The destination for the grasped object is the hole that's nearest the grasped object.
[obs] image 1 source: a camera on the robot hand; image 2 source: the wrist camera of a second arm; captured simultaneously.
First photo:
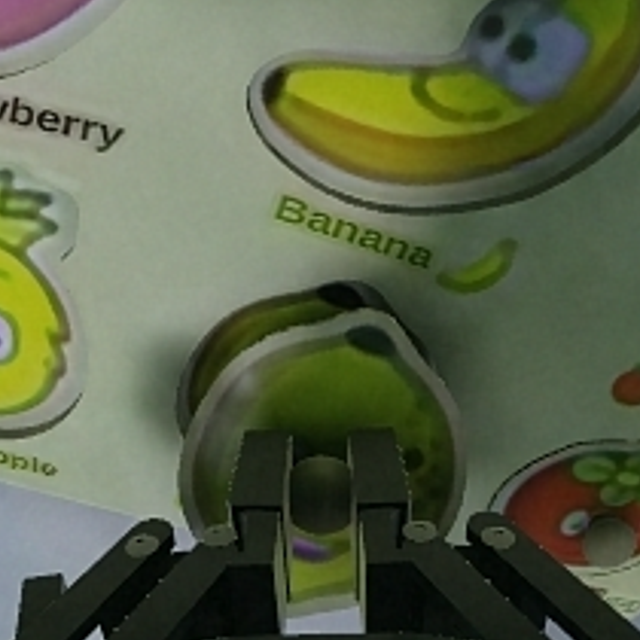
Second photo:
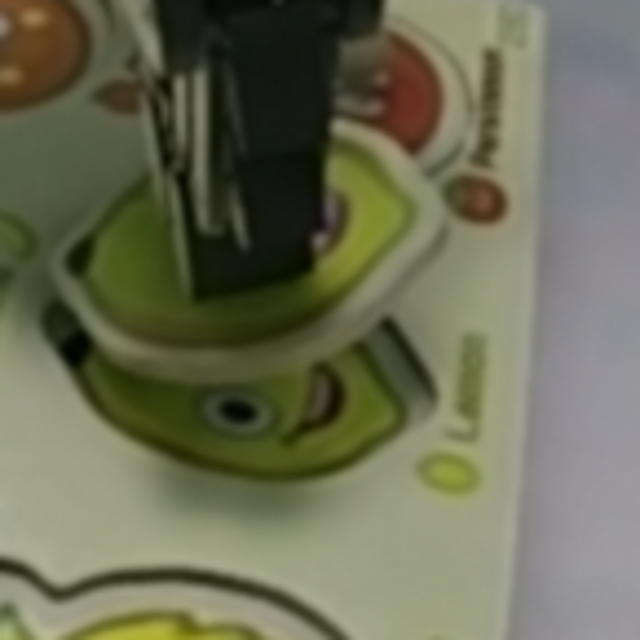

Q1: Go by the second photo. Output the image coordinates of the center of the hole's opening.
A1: (242, 354)
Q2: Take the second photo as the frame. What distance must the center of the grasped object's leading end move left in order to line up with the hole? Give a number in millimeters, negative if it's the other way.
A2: -1
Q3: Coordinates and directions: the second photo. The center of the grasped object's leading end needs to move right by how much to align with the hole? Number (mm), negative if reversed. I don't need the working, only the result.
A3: 1
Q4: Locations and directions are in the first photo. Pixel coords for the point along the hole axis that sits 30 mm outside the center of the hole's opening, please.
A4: (305, 535)
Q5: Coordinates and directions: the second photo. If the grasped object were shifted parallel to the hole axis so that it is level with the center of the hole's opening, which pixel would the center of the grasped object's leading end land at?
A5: (234, 341)
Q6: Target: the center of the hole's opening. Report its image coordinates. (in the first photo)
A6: (307, 412)
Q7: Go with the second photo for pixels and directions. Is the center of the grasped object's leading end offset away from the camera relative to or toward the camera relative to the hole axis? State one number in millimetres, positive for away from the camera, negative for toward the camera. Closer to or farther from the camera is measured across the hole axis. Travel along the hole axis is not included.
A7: 3
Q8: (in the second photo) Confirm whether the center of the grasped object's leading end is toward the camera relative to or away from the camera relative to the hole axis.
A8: Away
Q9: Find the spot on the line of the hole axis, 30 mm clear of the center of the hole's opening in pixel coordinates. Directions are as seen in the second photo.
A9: (273, 188)
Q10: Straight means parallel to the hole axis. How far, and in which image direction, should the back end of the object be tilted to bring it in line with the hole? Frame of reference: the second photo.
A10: 24° to the right
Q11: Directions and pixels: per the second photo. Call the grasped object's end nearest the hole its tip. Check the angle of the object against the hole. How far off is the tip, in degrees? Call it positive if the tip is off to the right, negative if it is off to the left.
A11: +24°
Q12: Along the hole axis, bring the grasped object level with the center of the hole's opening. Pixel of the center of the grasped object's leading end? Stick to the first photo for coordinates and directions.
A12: (322, 409)
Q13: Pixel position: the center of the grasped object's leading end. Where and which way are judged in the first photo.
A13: (323, 471)
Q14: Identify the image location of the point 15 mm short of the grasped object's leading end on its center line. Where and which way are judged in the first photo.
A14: (322, 505)
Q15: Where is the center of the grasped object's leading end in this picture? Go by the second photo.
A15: (250, 253)
